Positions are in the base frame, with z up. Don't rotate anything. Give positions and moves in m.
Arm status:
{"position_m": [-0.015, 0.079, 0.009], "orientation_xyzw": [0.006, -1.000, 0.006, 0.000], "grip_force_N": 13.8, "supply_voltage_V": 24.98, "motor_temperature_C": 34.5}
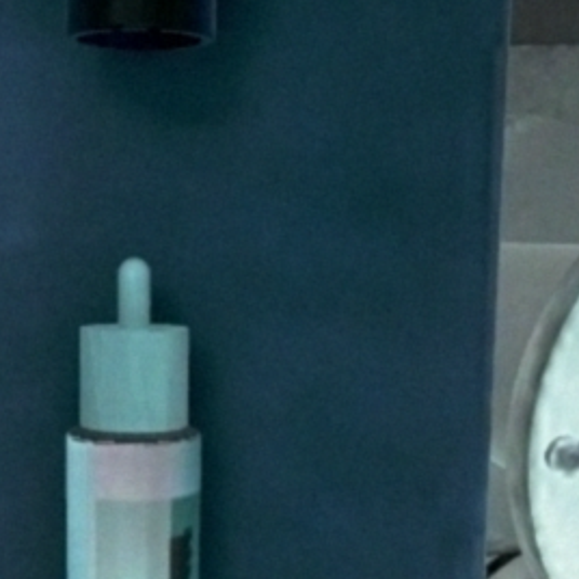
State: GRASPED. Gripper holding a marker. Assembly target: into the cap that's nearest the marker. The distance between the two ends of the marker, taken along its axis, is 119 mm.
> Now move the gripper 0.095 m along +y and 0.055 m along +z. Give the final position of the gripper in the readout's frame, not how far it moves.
[-0.015, 0.174, 0.064]
